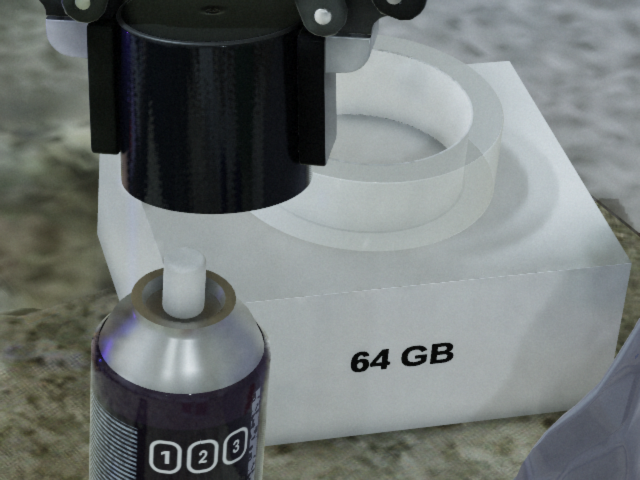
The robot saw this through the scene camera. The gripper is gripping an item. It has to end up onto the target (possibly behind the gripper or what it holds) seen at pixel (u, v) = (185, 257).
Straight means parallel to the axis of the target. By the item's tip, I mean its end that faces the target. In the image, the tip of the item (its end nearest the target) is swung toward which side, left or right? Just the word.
right
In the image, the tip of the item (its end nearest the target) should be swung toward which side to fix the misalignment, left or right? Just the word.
left
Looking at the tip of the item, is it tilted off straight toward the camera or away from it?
Toward
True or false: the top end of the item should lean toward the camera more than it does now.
True
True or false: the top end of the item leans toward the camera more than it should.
False
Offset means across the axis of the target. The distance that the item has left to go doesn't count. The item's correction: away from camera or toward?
Away from the camera.
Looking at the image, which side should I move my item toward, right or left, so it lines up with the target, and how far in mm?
Left, 7.3 mm
